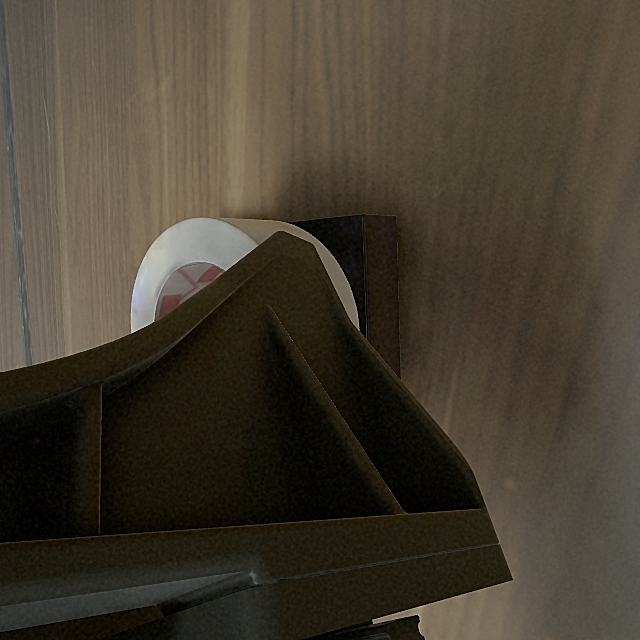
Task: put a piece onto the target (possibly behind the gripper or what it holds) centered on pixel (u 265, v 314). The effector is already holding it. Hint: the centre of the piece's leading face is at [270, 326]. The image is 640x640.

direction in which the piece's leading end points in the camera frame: [0.57, -0.13, 0.81]

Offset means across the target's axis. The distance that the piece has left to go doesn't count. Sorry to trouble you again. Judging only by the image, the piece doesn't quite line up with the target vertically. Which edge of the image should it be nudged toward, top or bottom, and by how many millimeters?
Top, 4.4 mm
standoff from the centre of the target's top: 16.5 mm
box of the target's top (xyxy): [185, 212, 372, 423]
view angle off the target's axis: 47.7°

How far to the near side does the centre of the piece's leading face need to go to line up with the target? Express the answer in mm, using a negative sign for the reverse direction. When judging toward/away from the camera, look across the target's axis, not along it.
-19.1

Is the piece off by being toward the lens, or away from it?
Toward the lens, 19.1 mm.

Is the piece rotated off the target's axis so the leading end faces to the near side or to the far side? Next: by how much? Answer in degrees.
far side, 5.5°

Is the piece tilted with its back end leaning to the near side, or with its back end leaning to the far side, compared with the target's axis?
near side
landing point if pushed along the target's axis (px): [304, 319]
